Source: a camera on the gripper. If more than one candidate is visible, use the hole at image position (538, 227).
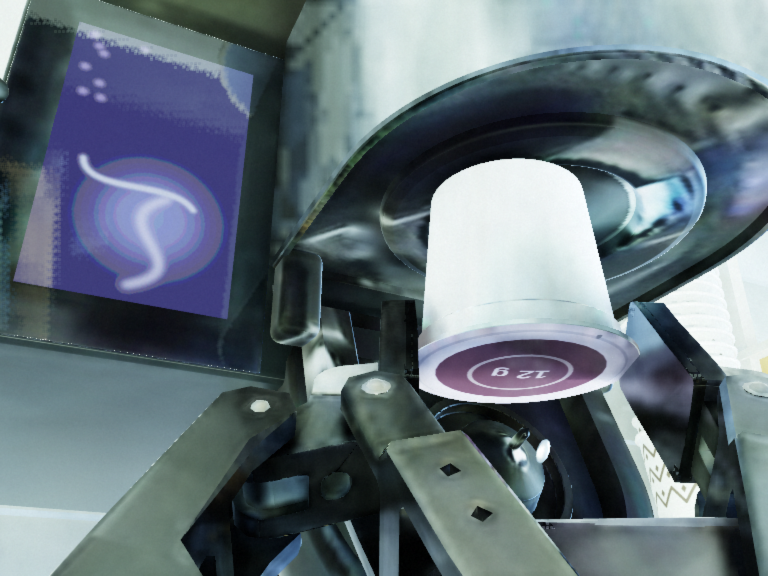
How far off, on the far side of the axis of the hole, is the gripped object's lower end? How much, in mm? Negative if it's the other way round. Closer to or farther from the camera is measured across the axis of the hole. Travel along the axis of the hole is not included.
-19.2

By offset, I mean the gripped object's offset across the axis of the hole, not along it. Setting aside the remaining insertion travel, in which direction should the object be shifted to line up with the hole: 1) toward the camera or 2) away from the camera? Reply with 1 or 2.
2

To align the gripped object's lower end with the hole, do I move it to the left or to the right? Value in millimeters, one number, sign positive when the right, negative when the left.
7.5
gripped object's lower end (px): (505, 200)
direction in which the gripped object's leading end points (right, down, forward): [0.00, -0.90, 0.44]
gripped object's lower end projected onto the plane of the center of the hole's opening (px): (504, 191)
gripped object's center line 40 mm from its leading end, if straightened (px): (519, 351)
